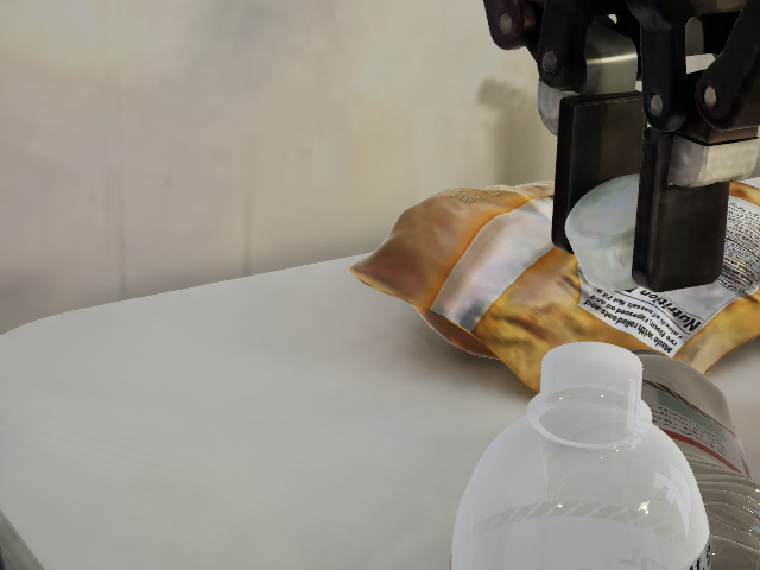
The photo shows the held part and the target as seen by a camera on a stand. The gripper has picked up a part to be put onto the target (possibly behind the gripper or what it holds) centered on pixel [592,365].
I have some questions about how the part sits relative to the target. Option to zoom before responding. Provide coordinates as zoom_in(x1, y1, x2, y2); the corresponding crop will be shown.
zoom_in(480, 140, 760, 420)
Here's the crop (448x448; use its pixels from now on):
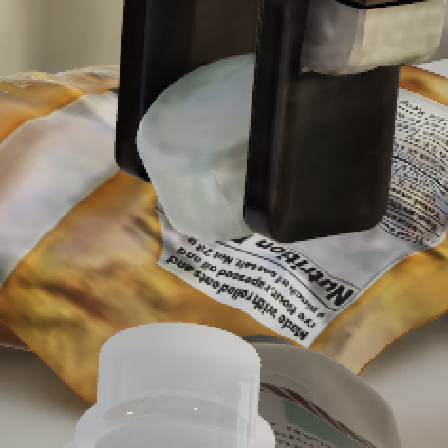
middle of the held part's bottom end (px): (253,181)
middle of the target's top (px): (180,359)
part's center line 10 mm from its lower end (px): (229,127)
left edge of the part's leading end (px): (165,205)
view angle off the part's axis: 58°
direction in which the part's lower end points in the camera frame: [0.38, 0.77, 0.51]
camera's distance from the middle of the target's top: 73.1 cm
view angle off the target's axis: 62°
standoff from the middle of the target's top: 29.2 mm
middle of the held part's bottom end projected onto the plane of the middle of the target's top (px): (240,357)
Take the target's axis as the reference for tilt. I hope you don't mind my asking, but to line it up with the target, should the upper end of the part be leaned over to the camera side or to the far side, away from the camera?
Far side
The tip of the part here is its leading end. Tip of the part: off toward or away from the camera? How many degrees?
Away, 10°
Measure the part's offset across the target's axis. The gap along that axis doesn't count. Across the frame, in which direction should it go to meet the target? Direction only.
left
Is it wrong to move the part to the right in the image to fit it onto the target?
Yes
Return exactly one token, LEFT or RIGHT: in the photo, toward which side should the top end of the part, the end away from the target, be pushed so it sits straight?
RIGHT
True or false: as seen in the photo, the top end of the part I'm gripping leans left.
True
